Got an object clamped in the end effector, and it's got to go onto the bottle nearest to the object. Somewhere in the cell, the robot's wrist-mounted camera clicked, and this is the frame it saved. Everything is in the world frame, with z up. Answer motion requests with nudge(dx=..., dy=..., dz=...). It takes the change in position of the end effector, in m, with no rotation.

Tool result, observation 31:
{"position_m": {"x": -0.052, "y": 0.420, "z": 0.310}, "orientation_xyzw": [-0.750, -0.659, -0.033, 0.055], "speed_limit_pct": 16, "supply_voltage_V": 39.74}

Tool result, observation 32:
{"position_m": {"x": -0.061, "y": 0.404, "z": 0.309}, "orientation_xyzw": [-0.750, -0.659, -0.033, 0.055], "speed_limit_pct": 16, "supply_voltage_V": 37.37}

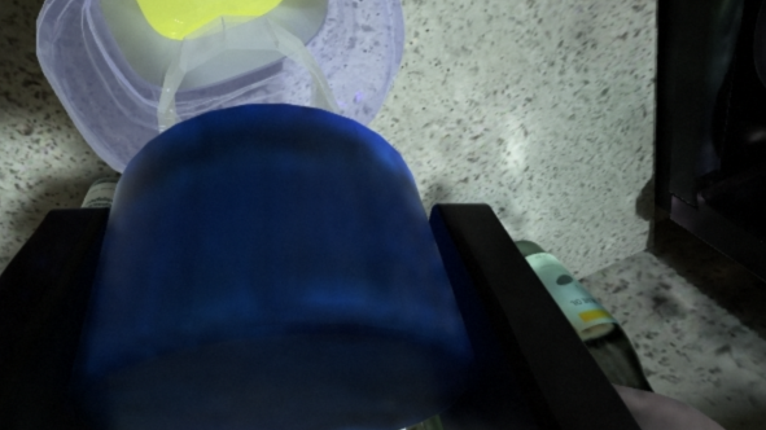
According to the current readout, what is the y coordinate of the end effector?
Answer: 0.404

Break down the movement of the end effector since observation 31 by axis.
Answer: {"x": -0.009, "y": -0.016, "z": -0.001}
